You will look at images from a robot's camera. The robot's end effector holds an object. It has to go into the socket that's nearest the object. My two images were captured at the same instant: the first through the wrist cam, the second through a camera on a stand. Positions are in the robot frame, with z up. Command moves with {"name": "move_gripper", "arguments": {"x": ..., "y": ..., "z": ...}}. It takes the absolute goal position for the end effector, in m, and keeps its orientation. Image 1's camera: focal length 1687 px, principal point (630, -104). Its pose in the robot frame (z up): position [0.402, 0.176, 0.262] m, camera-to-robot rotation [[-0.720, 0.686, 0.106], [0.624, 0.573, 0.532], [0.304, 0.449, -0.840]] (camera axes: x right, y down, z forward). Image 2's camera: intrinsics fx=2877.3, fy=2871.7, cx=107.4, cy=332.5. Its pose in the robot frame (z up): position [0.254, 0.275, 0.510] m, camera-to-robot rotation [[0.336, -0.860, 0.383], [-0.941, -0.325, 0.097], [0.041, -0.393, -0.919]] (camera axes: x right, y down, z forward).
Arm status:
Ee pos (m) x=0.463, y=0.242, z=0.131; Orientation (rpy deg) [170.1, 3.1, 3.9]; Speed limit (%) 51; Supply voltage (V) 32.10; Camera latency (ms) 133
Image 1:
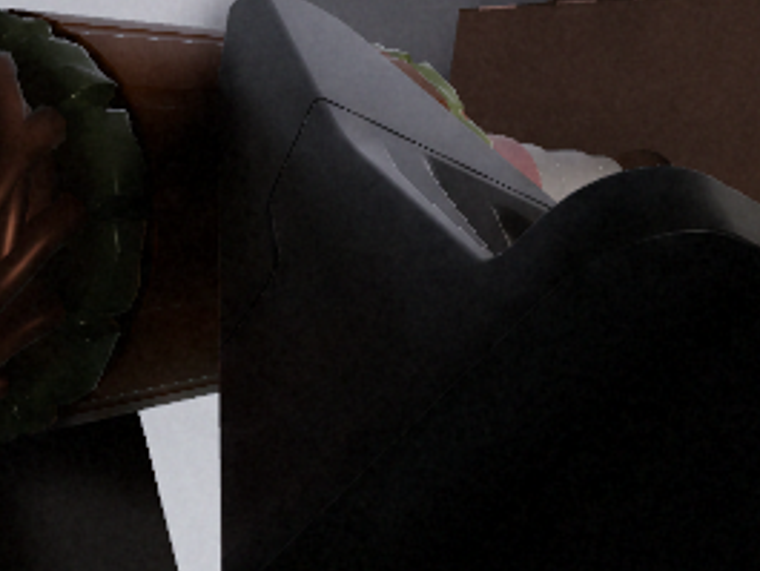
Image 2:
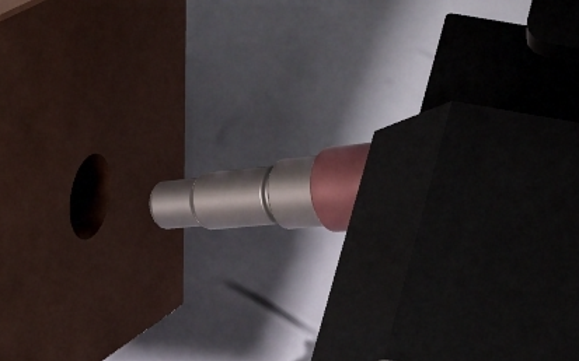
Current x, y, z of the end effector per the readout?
x=0.463, y=0.242, z=0.131
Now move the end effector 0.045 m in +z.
{"name": "move_gripper", "arguments": {"x": 0.463, "y": 0.242, "z": 0.176}}
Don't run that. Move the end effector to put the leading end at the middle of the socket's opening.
{"name": "move_gripper", "arguments": {"x": 0.464, "y": 0.254, "z": 0.123}}
